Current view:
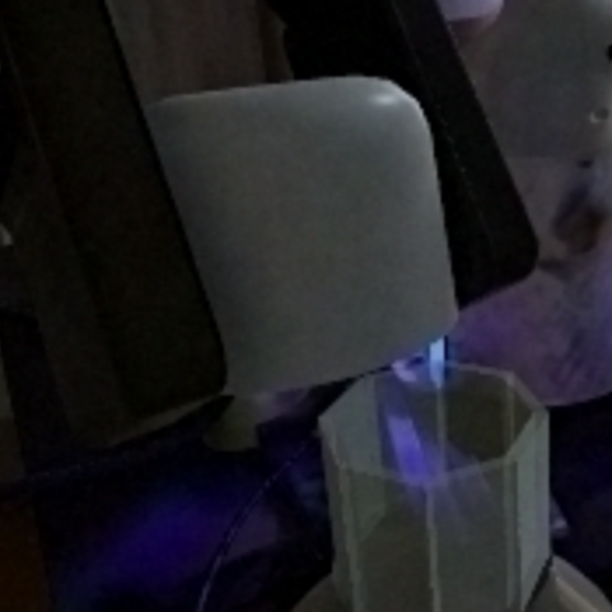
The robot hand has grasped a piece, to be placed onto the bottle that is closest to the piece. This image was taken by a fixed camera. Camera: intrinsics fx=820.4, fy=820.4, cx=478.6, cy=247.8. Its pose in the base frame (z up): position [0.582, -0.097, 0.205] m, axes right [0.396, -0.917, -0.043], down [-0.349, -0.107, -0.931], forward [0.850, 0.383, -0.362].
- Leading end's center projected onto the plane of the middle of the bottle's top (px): (319, 432)
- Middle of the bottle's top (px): (433, 414)
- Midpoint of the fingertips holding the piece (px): (327, 356)
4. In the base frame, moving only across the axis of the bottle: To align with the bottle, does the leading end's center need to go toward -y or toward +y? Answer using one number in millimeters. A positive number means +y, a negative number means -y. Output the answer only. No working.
-9.2
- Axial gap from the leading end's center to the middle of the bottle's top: 10.5 mm
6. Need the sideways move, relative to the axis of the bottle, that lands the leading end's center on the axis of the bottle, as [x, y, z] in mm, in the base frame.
[6.7, -9.2, 0.0]
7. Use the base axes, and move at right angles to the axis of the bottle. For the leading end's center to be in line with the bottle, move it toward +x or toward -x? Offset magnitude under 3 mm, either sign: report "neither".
+x
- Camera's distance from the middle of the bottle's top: 8.5 cm
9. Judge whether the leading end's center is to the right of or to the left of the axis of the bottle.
Left
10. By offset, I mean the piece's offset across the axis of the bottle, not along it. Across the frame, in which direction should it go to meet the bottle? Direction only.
right
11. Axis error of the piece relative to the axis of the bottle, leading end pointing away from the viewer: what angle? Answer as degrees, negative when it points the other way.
-10
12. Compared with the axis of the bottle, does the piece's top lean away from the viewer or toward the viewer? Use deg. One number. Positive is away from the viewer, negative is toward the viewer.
10
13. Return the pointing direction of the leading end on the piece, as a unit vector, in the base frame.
[-0.12, -0.13, -0.98]
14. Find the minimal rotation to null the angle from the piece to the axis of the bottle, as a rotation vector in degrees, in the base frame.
[8, -7, 0]
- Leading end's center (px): (307, 337)
